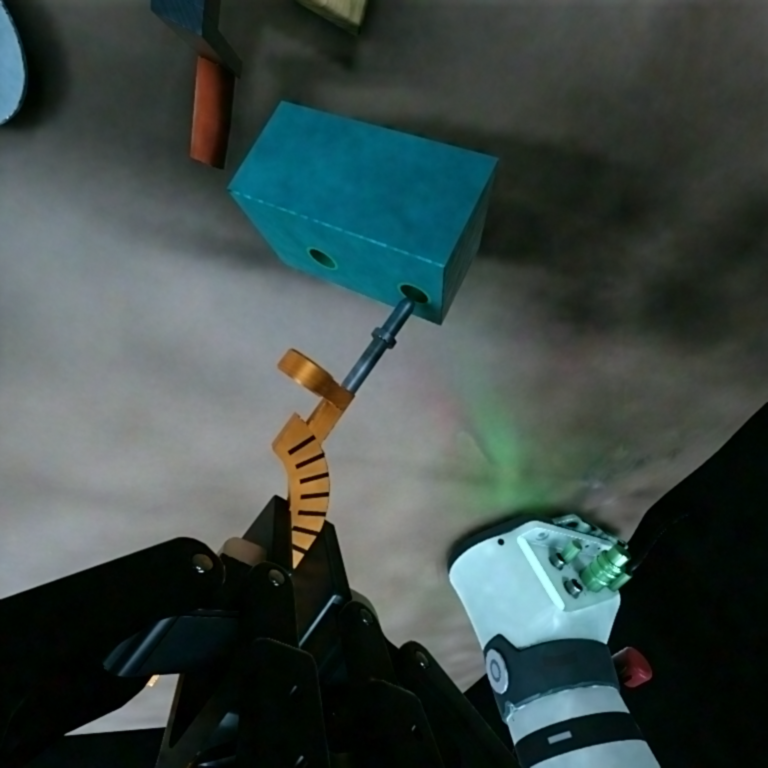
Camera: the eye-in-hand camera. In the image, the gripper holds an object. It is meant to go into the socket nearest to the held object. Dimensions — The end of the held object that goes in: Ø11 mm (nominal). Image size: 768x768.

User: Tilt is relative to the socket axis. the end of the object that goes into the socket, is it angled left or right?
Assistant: right
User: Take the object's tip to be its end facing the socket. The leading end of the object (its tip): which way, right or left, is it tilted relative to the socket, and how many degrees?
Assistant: Right, 8.0°
